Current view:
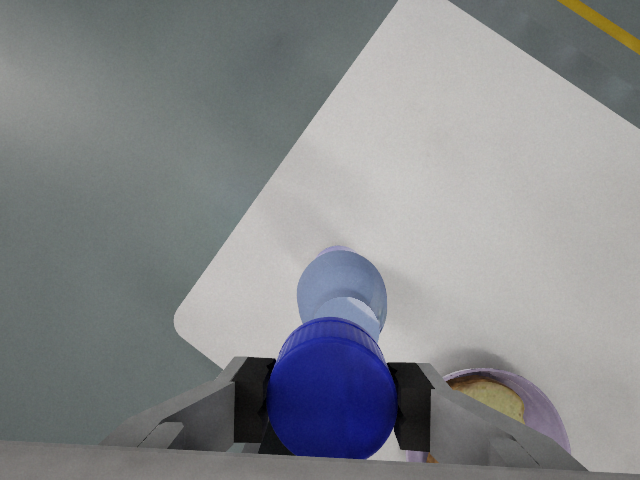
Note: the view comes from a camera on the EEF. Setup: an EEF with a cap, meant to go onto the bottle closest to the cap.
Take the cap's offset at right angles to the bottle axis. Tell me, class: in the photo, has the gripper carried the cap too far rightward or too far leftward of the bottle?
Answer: It has carried it too far leftward.
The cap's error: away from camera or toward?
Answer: Away from the camera.
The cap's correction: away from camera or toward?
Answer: Toward the camera.
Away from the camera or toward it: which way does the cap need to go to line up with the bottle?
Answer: toward
